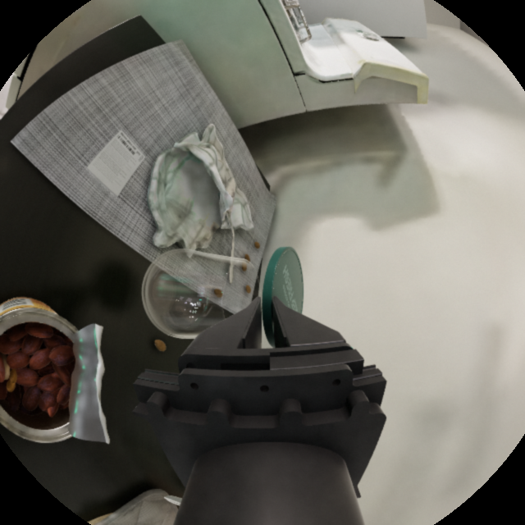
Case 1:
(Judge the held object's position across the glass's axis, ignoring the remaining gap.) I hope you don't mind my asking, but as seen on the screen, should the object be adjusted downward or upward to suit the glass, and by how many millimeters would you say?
Downward, 3 mm
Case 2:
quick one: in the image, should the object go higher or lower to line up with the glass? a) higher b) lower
b
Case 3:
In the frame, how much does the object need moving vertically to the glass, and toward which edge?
3 mm, toward the bottom edge
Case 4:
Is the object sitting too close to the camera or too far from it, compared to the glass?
Too far
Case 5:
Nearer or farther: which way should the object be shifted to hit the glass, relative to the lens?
Nearer
